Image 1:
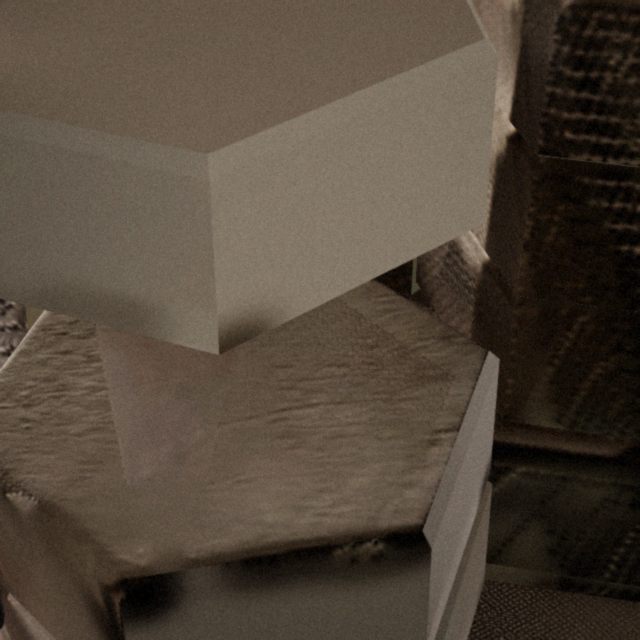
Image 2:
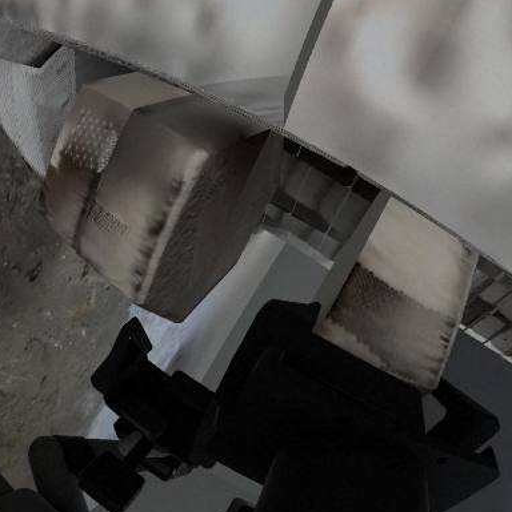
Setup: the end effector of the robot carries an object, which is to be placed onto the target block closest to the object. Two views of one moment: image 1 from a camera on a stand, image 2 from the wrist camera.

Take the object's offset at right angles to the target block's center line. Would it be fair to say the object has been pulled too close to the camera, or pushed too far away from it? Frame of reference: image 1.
pushed

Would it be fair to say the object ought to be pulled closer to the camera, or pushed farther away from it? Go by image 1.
pulled

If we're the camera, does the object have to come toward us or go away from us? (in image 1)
toward us

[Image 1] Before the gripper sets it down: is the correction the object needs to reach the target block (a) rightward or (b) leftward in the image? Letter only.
a

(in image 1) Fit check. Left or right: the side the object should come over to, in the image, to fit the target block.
Right
